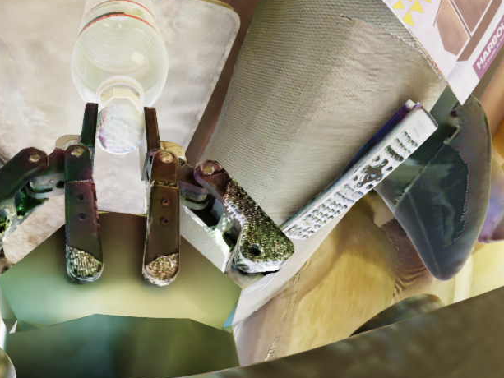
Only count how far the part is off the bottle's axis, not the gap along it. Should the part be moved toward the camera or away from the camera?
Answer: toward the camera
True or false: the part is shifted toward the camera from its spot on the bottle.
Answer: False
